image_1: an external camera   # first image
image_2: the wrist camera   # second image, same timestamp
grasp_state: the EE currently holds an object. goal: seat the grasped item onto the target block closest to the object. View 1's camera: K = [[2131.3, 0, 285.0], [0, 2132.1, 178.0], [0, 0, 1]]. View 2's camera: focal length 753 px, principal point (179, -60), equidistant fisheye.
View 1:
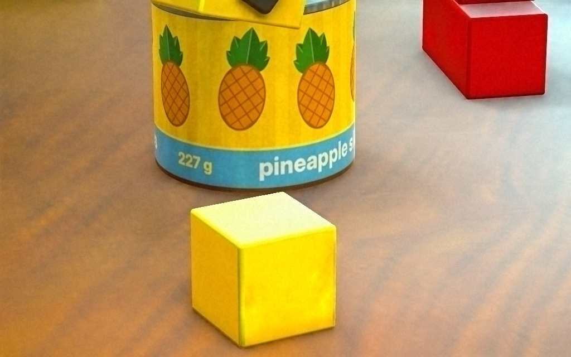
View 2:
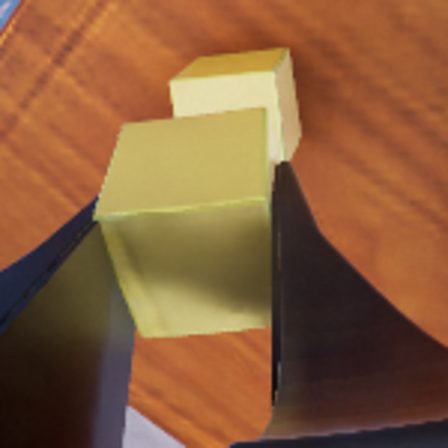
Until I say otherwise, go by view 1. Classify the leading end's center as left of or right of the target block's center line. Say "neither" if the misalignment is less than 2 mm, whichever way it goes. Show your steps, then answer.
Leading end at (224, 16), target block at (262, 217)
Gap along the axis ≈ 53.6 mm
Pushed straight on, it lands at (226, 210)
Its miss has a component of 36.3 px left
Scale that way ≈ 3.78 px/mm
Offset = 36.3 / 3.78 = 9.6 mm
=> left
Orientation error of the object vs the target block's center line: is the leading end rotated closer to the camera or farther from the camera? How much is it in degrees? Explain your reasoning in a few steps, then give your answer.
If it were straight, the object would be seen about 74° from end-on
It's seen about 88° from end-on
Its tail end leans 88 - 74 = 14° farther from the camera, so its leading end points closer to the camera
=> 14° closer
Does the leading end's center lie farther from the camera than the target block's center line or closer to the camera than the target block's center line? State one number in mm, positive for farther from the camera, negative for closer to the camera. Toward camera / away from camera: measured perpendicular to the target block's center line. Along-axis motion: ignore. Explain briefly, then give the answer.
View 1: leading end at (224, 16), target block at (262, 217)
View 2: leading end at (209, 176), target block at (227, 126)
Let g be the gap along the axis, d the offset away from view 1's camera, and s the offset to the right in view 1
s ≈ -9.6 mm
In view 1 it looks 51.6 mm out along the axis: 0.93 g + 0.37 d = 51.6
In view 2 it looks 2.8 mm across the axis (right is positive): 0.97 d + 0.24 s = 2.8
Solving: g = 53.4 mm, d = 5.3 mm
=> 5.3
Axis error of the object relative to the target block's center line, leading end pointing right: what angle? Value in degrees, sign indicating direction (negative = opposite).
-10
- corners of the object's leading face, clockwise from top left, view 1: (146, 1), (248, 17), (303, 30), (197, 14)
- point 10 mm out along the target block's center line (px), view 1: (262, 181)
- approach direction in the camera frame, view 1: [0.00, 0.93, 0.35]
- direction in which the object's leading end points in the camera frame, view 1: [-0.17, 0.98, 0.11]
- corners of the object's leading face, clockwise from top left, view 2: (121, 122), (267, 101), (291, 224), (158, 240)
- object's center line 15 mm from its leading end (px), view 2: (204, 224)
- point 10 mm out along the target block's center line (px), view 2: (219, 138)
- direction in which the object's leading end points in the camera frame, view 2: [0.10, -0.32, 0.94]
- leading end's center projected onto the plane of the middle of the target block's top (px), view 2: (257, 102)
